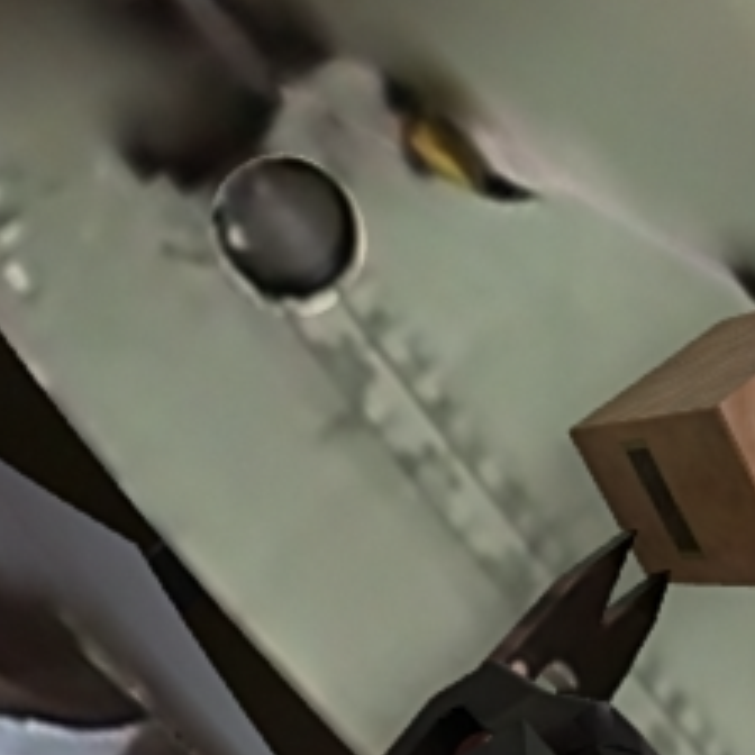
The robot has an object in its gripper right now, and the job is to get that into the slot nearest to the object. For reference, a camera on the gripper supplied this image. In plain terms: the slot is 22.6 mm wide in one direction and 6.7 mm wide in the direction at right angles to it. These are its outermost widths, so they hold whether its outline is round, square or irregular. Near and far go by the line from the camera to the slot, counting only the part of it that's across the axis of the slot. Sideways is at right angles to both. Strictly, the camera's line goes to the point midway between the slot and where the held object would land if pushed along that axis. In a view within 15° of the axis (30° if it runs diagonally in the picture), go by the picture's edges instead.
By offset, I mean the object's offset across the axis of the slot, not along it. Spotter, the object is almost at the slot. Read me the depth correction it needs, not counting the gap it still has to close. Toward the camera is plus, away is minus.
+12 mm

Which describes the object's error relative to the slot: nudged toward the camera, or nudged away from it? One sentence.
It's nudged away from the camera.

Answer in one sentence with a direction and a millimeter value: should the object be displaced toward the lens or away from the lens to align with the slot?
It should be displaced 12 mm toward the lens.

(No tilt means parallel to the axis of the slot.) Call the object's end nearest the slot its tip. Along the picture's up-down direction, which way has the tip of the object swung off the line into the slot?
Upward

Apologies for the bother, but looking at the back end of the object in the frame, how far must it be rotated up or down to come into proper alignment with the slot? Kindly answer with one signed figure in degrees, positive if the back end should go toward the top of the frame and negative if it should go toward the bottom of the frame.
+12°

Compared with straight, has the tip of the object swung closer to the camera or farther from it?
farther

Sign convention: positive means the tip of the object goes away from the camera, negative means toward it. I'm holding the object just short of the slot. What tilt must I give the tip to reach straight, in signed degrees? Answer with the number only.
-3

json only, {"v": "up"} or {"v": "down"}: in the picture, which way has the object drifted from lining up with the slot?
{"v": "down"}

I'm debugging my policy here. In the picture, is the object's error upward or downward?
Downward
